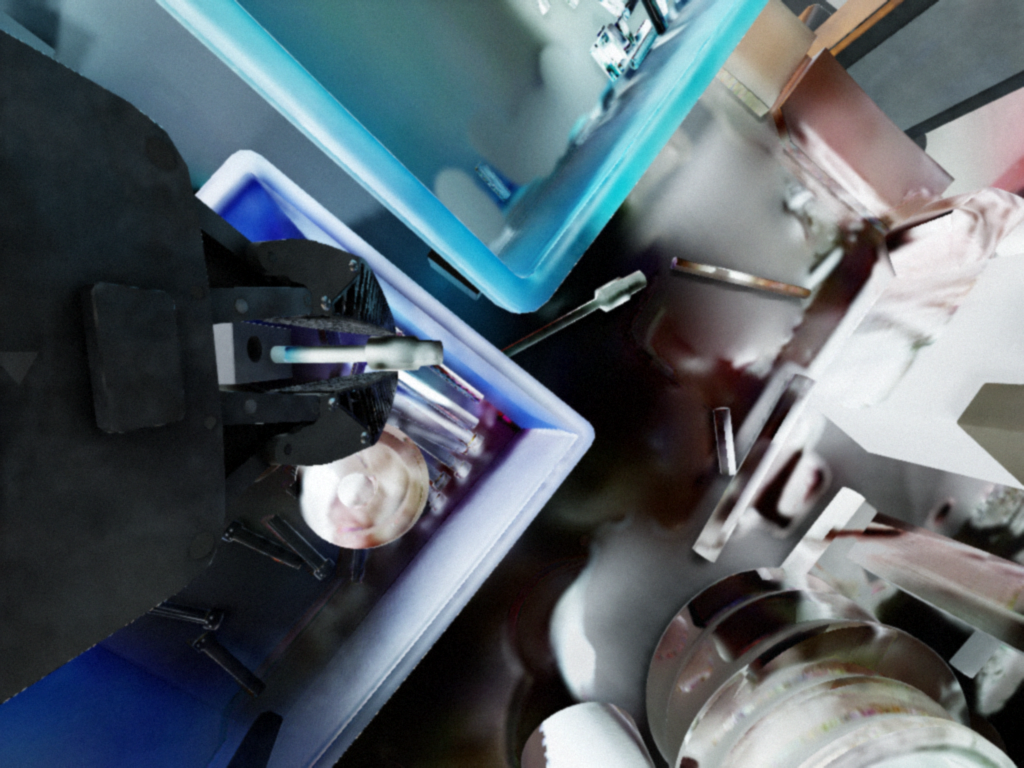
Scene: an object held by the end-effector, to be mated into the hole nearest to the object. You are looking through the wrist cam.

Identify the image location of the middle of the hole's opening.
(254, 349)
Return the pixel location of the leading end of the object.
(276, 354)
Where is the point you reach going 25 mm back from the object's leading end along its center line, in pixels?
(322, 354)
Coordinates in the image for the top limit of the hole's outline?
(254, 335)
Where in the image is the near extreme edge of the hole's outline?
(246, 349)
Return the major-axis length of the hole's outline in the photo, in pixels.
27
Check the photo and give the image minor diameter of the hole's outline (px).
15
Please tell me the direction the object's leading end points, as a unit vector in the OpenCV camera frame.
[-1.00, 0.01, 0.06]
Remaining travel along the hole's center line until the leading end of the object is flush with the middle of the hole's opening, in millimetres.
2.4 mm
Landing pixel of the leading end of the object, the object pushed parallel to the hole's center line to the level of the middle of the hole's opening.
(271, 354)
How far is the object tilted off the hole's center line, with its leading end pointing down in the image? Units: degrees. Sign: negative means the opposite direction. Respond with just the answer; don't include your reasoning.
0.9
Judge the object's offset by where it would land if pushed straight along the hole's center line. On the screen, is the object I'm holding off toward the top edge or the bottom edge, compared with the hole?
bottom
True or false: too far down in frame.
True
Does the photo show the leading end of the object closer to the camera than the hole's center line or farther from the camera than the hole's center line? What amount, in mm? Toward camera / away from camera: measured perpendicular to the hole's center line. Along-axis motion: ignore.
15.7 mm farther
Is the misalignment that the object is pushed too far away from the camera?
Yes
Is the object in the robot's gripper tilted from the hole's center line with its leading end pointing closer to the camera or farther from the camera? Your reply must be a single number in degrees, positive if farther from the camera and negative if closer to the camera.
10.5
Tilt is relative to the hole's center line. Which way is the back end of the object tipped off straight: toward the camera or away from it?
The back end is tipped toward the camera.
